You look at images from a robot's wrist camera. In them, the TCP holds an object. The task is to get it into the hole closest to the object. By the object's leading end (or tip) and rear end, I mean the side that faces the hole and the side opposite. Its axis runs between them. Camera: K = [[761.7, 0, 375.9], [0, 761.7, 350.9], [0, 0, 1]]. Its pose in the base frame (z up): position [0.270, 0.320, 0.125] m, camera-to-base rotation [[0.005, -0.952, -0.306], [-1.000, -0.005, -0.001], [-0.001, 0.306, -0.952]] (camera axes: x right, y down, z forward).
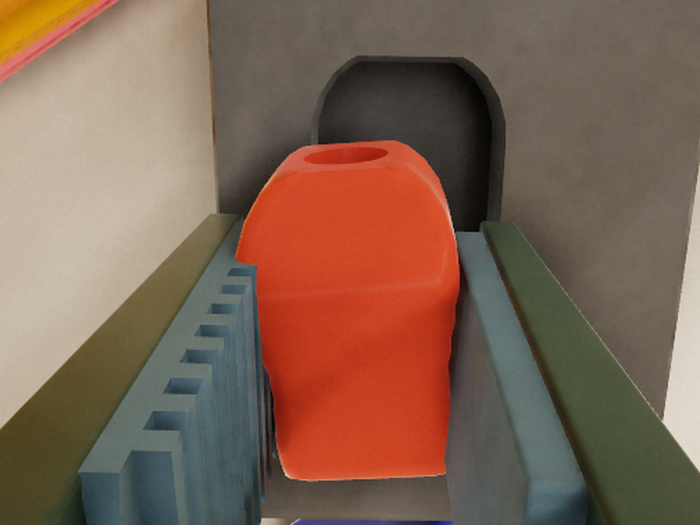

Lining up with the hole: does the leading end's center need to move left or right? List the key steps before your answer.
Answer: Leading end at [362, 301], hole at [405, 227]
Gap along the axis ≈ 6.5 mm
Pushed straight in, it lands at [363, 287]
Its miss has a component of 41.9 px left
Scale that way ≈ 8.49 px/mm
Offset = 41.9 / 8.49 = 4.9 mm
Answer: Right
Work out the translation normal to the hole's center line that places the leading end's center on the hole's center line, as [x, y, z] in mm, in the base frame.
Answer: [7.3, -4.9, 0.0]
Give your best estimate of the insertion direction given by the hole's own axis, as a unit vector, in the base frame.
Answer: [0.00, 0.00, -1.00]
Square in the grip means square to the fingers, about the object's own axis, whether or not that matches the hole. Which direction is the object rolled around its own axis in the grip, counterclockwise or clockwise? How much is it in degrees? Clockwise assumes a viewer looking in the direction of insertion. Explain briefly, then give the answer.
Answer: Across its leading end, its midline runs from [276, 305] to [450, 296]
Square in the fingers, that would run from [276, 298] to [449, 304]
So it's rolled about 5° counterclockwise
Answer: Counterclockwise, 5°
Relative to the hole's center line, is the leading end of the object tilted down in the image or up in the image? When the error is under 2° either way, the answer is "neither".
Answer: Up
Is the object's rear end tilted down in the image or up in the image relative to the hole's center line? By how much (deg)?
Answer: Down, 7°
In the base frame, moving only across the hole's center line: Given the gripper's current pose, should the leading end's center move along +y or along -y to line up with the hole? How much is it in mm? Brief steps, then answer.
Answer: Move right ≈ 4.9 mm, along [0.01, -1.00, 0.00]
Move down in the image ≈ -7.2 mm, along [-1.00, -0.01, 0.00]
y: 4.9 × -1.0 + -7.2 × -0.01 = -4.8 mm
Answer: -y, 4.8 mm
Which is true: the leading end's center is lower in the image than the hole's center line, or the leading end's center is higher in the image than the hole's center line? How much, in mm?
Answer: Lower, 7.2 mm
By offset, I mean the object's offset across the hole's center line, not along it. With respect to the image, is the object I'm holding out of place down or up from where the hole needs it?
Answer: down
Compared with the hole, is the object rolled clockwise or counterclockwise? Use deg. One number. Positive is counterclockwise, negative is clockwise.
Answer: +5
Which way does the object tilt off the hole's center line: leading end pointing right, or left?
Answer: Right
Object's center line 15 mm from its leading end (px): [355, 359]
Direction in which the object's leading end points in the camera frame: [0.03, -0.42, 0.91]
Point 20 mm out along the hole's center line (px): [413, 259]
